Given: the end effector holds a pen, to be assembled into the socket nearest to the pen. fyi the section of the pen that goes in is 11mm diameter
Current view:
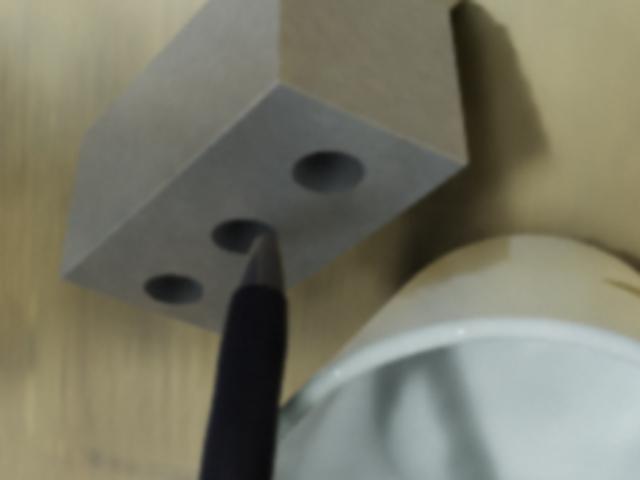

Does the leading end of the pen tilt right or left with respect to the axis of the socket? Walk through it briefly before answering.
Leading end at (267, 240)
30 mm back along its center line: (248, 378)
If it were straight, that would be at (262, 391)
The difference has a component of 14.8 px left
At about 6.22 px/mm, that's 14.8 / 6.22 = 2.4 mm
Its back end leans asin(2.4 / 30) = 5° that way, so its leading end points right
=> Right
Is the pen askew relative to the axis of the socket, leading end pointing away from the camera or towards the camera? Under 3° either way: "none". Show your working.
If it were straight, the pen would be seen about 58° from end-on
It's seen about 50° from end-on
Its back end leans 58 - 50 = 8° towards the camera, so its leading end points away from the camera
=> Away
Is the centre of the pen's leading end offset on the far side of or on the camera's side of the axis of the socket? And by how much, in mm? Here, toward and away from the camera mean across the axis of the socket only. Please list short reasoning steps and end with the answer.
Leading end at (267, 240), socket at (244, 237)
Gap along the axis ≈ 1.3 mm
Pushed straight in, it lands at (267, 234)
Its miss has a component of 3.9 px towards the camera
Scale that way ≈ 2.9 px/mm
Offset = 3.9 / 2.9 = 1.3 mm
=> Camera's side, 1.3 mm
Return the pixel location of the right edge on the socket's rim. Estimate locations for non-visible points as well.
(278, 238)
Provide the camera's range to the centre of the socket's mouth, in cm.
19.7 cm
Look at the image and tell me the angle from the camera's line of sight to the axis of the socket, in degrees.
58°
